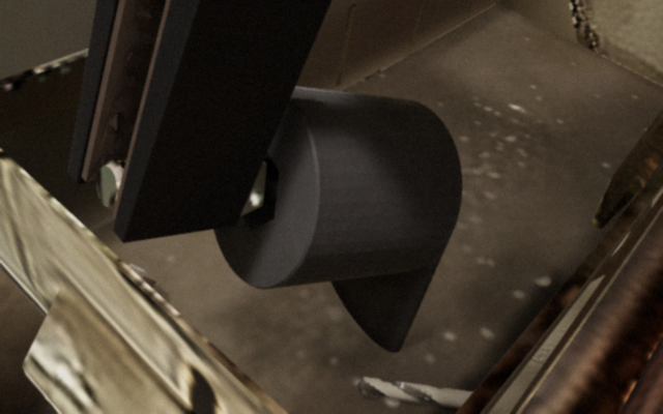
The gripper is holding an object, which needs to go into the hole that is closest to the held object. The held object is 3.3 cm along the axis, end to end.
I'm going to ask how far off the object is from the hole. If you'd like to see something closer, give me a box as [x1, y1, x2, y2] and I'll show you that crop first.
[40, 10, 360, 330]
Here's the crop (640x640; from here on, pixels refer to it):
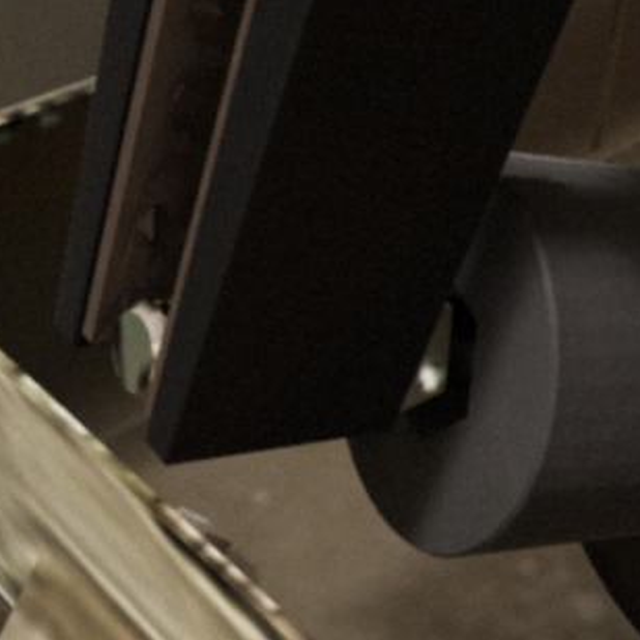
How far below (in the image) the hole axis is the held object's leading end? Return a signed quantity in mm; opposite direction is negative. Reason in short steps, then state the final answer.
Leading end at (407, 335), hole at (429, 352)
Gap along the axis ≈ 1.3 mm
Pushed straight in, it lands at (417, 335)
Its miss has a component of 17.4 px toward the top of the picture
Scale that way ≈ 8.81 px/mm
Offset = 17.4 / 8.81 = 2.0 mm
Final answer: -2.0
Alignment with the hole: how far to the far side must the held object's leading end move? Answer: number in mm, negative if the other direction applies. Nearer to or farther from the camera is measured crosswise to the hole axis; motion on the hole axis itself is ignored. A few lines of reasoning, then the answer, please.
Leading end at (407, 335), hole at (429, 352)
Gap along the axis ≈ 1.3 mm
Pushed straight in, it lands at (417, 335)
Its miss has a component of 11.9 px to the far side
Scale that way ≈ 4.61 px/mm
Offset = 11.9 / 4.61 = 2.6 mm
Final answer: -2.6
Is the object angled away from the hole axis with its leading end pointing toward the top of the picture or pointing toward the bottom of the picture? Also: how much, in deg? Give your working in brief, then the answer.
Leading end at (407, 335)
30 mm back along its center line: (164, 350)
If it were straight, that would be at (143, 333)
The difference has a component of 16.8 px toward the bottom of the picture
At about 10.28 px/mm, that's 16.8 / 10.28 = 1.6 mm
Its rear end leans asin(1.6 / 30) = 3° that way, so its leading end points toward the top of the picture
Final answer: Up, 3°
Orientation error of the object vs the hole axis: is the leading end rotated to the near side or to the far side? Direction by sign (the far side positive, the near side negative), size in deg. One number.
9
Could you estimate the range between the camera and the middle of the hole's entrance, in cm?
14.2 cm
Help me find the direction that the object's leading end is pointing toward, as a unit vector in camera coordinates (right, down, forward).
[0.67, -0.08, 0.73]
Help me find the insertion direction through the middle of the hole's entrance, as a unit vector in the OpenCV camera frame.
[0.78, -0.02, 0.62]
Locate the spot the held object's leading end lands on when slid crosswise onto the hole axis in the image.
(419, 352)
